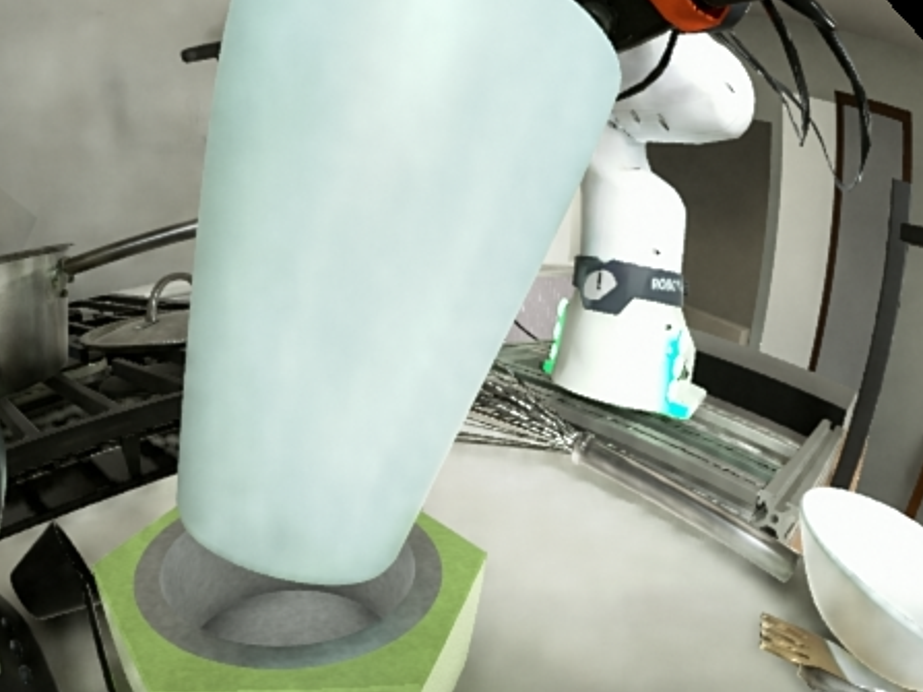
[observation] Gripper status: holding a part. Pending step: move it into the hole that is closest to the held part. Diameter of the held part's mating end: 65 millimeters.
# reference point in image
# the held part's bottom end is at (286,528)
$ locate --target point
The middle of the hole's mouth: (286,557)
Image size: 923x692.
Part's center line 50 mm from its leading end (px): (338,337)
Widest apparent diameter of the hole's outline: 255 px
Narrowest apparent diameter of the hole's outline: 146 px
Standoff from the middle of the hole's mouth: 0.92 cm
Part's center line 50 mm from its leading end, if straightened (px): (276,333)
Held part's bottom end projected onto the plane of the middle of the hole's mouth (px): (287,557)

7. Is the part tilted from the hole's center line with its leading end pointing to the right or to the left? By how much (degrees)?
Left, 16°

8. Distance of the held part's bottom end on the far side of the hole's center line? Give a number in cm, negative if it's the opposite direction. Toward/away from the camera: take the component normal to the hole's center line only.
0.01

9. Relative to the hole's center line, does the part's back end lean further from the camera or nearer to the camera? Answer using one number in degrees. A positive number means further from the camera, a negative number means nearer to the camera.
5

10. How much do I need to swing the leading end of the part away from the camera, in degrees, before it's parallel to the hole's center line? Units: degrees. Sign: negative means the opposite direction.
5
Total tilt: 17°
